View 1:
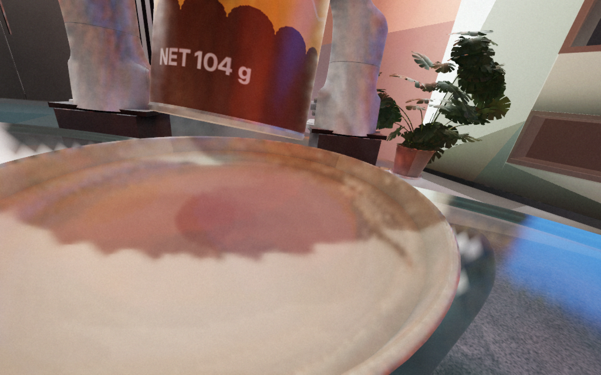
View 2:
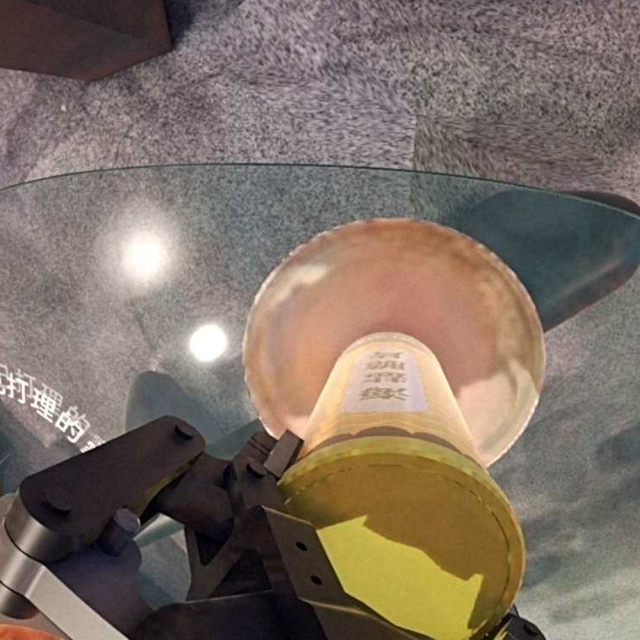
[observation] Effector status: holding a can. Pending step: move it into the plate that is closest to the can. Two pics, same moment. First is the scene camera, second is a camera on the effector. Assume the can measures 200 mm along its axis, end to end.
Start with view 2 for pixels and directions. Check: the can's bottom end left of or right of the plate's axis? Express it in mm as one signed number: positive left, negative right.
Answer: +1.7

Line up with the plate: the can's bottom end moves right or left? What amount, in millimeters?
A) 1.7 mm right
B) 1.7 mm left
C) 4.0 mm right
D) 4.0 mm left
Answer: A

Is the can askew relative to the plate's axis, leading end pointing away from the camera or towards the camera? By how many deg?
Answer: away, 12°

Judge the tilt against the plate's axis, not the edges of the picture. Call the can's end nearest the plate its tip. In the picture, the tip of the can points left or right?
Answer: left

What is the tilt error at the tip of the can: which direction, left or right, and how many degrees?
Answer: Left, 2°
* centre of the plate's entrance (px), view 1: [237, 173]
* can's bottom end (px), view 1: [234, 126]
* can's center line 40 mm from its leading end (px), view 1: [245, 35]
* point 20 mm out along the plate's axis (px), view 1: [237, 134]
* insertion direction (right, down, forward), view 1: [-0.11, 0.92, 0.38]
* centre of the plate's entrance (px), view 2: [392, 371]
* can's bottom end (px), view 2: [387, 387]
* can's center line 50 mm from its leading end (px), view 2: [387, 411]
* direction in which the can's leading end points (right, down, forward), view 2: [-0.01, 0.04, 1.00]
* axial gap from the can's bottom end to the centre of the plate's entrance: 23.5 mm
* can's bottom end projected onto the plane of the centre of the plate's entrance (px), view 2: [389, 371]
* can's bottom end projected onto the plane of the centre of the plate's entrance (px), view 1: [234, 173]

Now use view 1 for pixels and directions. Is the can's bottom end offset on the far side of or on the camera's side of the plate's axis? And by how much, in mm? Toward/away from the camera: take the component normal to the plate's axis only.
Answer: far side, 0.6 mm

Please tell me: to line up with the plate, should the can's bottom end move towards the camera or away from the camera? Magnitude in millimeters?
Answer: towards, 0.6 mm
